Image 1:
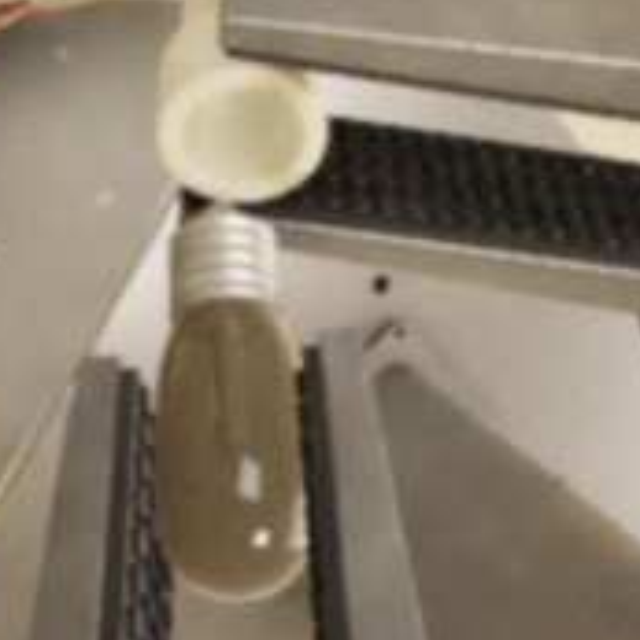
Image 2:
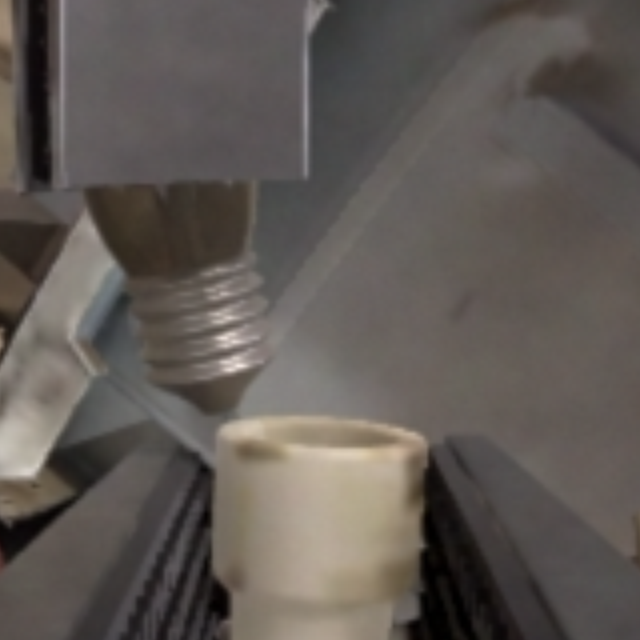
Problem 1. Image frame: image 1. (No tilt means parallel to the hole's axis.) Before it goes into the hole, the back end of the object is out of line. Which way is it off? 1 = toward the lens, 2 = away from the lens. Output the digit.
2

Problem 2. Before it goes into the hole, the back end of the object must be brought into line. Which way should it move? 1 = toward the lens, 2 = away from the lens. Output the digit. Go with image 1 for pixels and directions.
1

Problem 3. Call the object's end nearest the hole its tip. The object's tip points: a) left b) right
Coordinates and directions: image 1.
a

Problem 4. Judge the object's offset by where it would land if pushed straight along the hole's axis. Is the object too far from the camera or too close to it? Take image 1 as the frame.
Too far from the camera, by 10.0 mm.

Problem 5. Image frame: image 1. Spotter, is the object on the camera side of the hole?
No

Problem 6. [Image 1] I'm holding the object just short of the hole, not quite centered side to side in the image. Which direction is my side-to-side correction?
Rightward.

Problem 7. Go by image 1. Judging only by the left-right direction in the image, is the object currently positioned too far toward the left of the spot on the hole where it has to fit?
Yes

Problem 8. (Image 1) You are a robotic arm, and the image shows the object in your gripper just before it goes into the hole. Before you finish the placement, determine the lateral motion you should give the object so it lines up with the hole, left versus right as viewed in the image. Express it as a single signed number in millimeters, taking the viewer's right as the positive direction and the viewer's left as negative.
+2.8 mm
